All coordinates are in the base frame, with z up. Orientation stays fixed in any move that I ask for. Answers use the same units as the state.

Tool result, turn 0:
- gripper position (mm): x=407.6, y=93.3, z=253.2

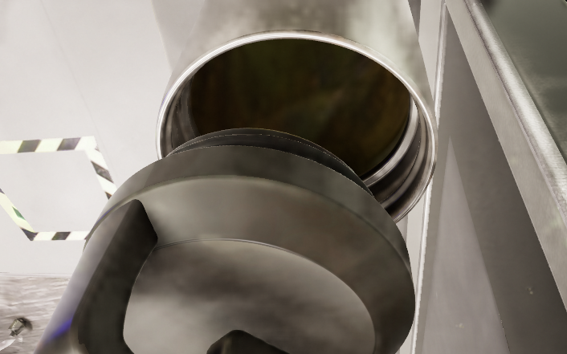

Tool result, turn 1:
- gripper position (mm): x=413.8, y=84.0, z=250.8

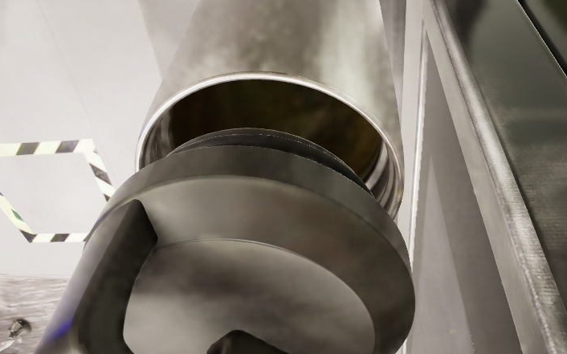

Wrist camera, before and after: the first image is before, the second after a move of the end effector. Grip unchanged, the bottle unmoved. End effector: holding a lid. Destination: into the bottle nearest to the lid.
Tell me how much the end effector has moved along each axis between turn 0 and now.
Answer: x=6.2, y=-9.3, z=-2.4
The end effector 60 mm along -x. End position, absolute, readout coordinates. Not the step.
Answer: x=353.8, y=84.0, z=250.8
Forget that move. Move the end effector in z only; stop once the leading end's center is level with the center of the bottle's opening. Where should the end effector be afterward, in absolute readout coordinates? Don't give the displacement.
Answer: x=413.8, y=84.0, z=243.9
